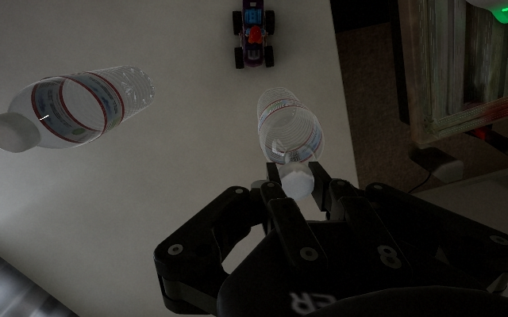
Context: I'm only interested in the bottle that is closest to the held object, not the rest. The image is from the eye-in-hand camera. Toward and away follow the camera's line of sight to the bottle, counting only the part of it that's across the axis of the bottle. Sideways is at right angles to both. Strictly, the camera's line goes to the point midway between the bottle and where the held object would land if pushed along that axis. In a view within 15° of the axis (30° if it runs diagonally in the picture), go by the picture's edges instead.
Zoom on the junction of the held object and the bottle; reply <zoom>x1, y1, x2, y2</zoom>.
<zoom>260, 110, 360, 210</zoom>
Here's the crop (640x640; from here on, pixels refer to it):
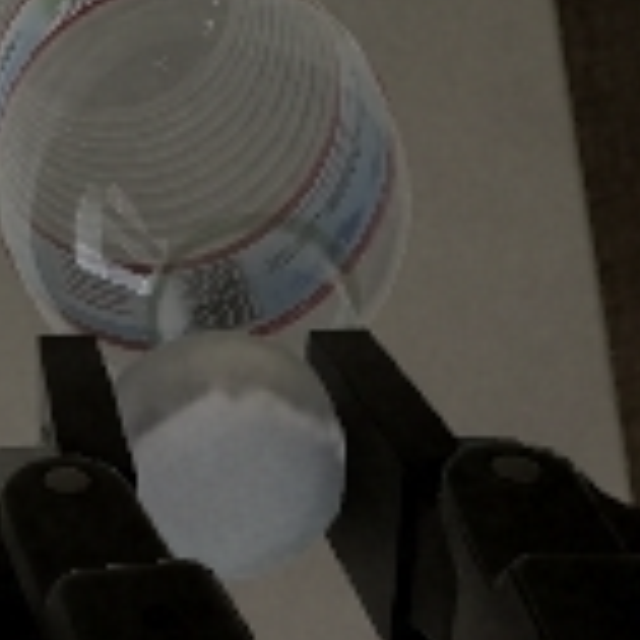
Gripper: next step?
Move the held object 10.0 mm right and 2.5 mm toward the camera. Then push it straight on.
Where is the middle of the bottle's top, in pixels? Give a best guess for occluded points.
x=269, y=352
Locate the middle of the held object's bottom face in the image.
x=209, y=433
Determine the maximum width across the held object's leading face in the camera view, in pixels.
243
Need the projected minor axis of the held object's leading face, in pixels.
198
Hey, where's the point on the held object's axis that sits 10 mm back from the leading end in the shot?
x=226, y=481
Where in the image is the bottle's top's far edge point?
x=296, y=425
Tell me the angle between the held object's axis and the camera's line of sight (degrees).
34.9
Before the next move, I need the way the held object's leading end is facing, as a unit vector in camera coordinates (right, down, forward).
[-0.03, -0.47, 0.88]
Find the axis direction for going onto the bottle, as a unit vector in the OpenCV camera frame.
[-0.01, -0.46, 0.89]
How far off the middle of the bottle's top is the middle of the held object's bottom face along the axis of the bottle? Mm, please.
8.3 mm
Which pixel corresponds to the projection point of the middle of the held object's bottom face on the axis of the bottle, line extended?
x=284, y=387
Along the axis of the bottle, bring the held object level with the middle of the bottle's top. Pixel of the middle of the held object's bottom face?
x=197, y=397
